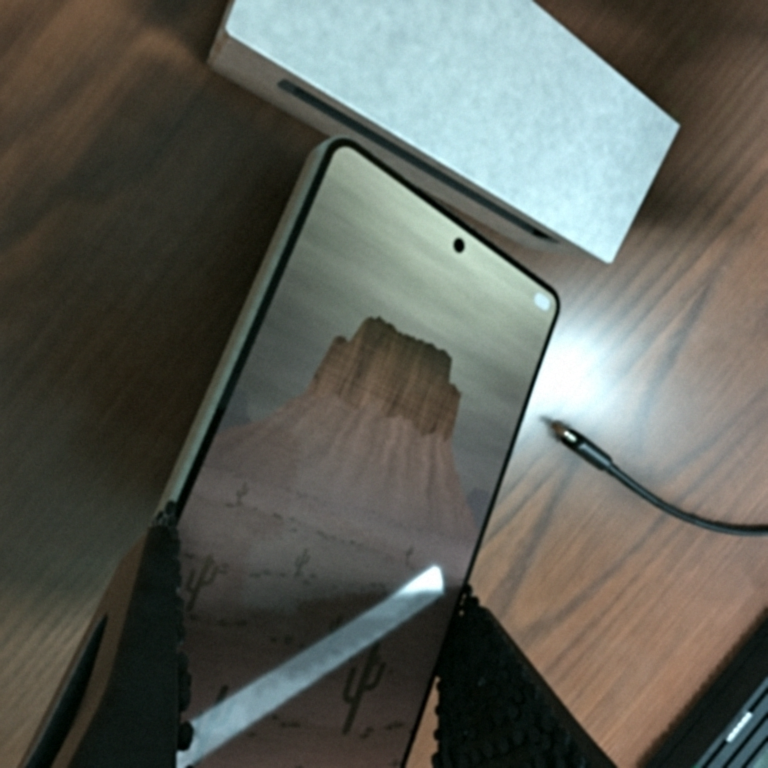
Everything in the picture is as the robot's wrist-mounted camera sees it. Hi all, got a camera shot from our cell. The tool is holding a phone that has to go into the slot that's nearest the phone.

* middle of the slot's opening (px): (434, 173)
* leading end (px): (457, 224)
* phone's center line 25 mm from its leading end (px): (421, 317)
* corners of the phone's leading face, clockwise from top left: (326, 139), (344, 127), (562, 292), (539, 294)
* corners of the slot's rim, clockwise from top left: (288, 92), (298, 86), (554, 238), (534, 235)
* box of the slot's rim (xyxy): [288, 86, 554, 238]
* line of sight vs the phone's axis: 64°
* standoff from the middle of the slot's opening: 10.3 mm
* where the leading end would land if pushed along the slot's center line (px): (475, 183)
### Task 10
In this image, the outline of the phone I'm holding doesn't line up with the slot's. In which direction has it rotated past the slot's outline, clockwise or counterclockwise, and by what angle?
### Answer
Clockwise, 4°.
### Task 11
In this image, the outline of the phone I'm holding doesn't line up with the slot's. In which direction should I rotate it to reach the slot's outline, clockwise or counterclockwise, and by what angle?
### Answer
Counterclockwise, 4°.
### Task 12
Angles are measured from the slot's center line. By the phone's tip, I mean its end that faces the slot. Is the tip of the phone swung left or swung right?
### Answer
It's swung left.
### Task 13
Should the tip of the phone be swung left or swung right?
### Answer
It should be swung right.
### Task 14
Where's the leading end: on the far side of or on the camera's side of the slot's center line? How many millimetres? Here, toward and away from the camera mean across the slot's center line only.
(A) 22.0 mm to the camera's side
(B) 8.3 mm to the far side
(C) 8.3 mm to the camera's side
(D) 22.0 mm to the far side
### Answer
C
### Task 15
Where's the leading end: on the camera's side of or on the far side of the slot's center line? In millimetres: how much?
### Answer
8.3 mm to the camera's side
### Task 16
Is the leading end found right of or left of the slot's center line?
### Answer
right
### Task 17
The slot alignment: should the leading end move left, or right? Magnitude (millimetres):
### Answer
10.3 mm left
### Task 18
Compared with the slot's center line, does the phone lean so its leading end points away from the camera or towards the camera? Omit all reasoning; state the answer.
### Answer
away
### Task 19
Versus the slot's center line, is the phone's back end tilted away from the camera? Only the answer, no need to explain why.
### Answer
no
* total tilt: 18°
